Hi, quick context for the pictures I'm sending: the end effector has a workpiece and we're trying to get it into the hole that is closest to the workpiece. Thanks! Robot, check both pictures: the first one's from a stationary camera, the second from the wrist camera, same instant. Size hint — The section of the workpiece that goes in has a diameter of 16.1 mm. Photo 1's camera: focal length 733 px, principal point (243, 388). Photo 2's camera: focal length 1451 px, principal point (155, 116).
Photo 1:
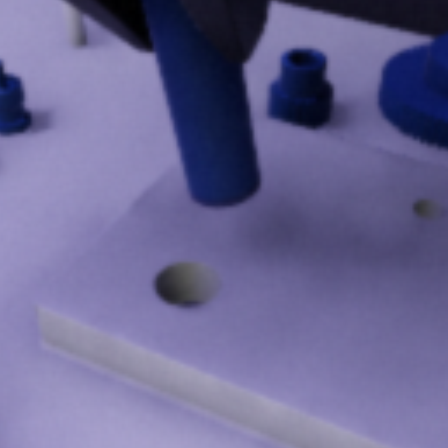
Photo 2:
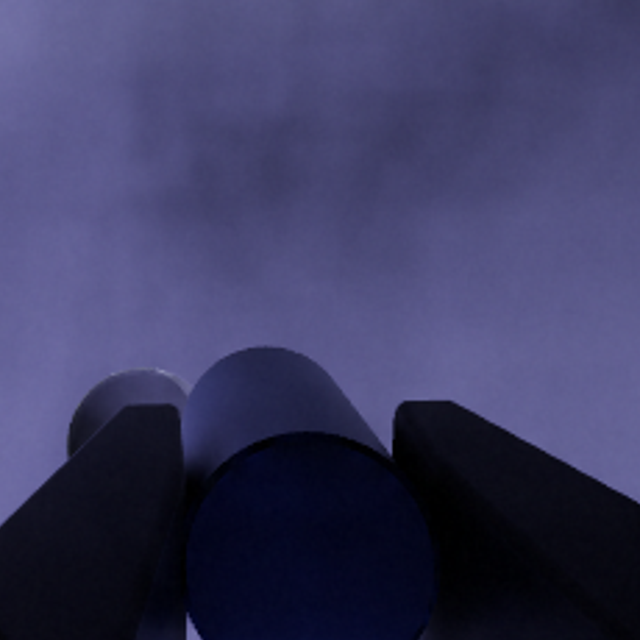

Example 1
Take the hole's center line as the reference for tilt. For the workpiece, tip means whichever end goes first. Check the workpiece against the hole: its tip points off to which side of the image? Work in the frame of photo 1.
Right
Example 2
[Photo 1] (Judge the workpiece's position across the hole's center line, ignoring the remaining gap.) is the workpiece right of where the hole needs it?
yes
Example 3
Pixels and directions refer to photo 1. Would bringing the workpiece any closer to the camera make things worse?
Yes
